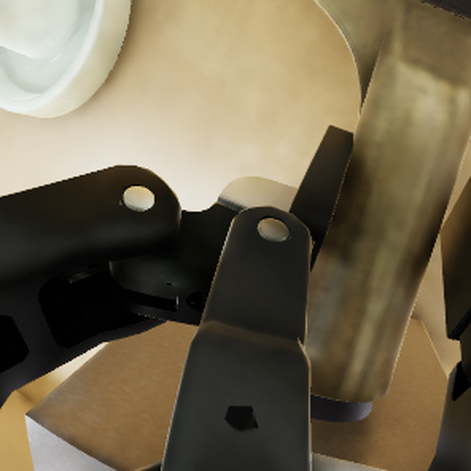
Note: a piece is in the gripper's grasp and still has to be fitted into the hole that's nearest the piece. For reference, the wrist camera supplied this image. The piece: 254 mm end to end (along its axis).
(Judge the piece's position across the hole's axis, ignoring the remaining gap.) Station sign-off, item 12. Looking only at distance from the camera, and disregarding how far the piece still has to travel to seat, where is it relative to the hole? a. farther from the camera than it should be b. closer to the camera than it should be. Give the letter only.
b

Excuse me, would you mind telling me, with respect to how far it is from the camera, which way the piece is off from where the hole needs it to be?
Too near the camera

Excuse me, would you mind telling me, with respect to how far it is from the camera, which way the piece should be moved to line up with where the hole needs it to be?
Farther from the camera

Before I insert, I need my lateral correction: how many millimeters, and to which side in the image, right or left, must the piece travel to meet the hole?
2.6 mm, left

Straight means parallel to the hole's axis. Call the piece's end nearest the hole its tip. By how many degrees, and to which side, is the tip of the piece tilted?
2° to the left

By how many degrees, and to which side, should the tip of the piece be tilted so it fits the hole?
2° to the right
